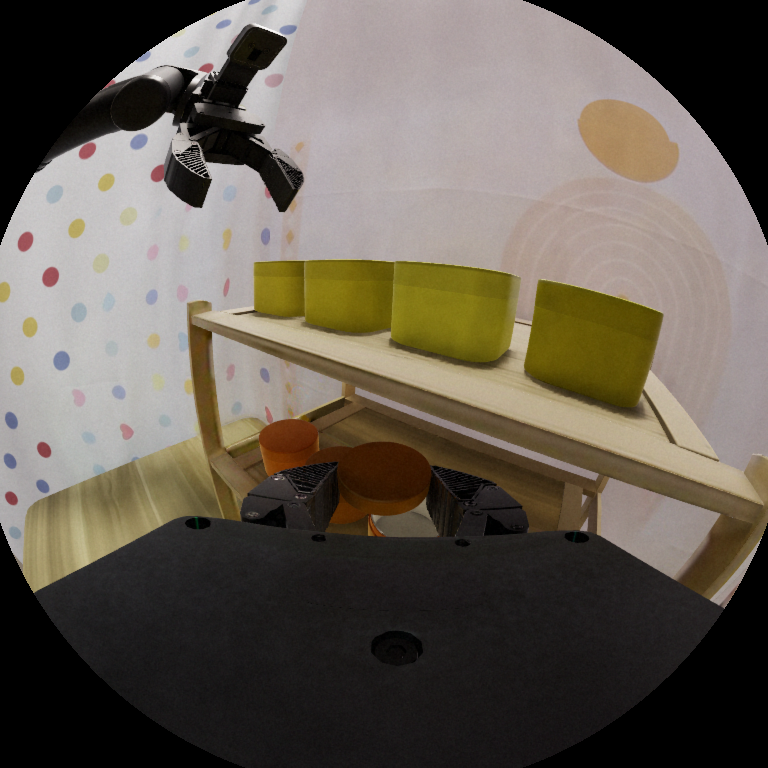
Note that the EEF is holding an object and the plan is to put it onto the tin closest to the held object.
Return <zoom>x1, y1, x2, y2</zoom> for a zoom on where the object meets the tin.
<zoom>210, 360, 450, 600</zoom>
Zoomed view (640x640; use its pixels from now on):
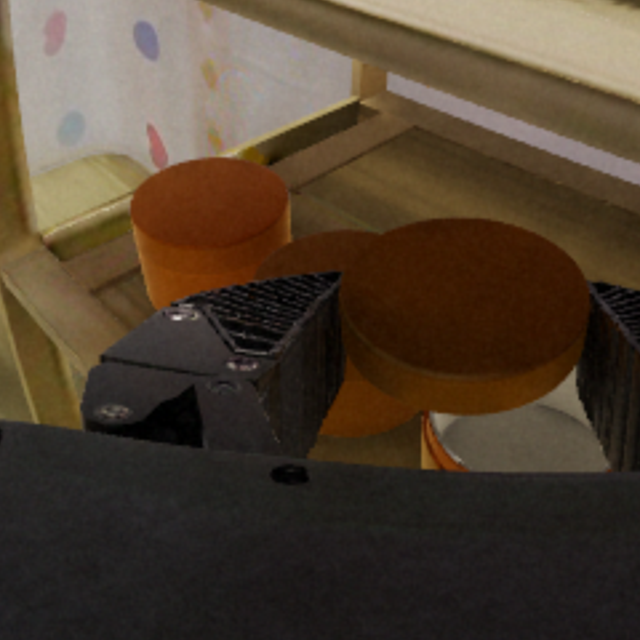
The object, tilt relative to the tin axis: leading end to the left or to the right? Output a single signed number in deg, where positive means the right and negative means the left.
+1
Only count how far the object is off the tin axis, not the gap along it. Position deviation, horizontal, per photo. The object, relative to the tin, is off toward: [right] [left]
Left
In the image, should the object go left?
No
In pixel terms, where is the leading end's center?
(463, 325)
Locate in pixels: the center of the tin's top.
(533, 406)
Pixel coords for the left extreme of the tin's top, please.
(427, 393)
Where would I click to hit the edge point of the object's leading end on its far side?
(476, 253)
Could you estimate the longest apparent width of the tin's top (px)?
211 px
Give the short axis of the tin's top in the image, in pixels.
153 px
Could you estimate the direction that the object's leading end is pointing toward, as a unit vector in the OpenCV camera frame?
[-0.04, 0.92, 0.39]
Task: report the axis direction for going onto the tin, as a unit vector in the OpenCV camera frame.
[-0.06, 0.92, 0.39]
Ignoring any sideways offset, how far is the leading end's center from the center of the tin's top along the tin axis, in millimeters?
25.6 mm
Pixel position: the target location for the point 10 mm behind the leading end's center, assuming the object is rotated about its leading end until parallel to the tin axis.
(465, 290)
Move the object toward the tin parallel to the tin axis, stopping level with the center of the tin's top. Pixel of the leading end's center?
(457, 402)
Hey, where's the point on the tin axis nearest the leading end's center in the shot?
(546, 329)
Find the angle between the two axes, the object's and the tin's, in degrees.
1°
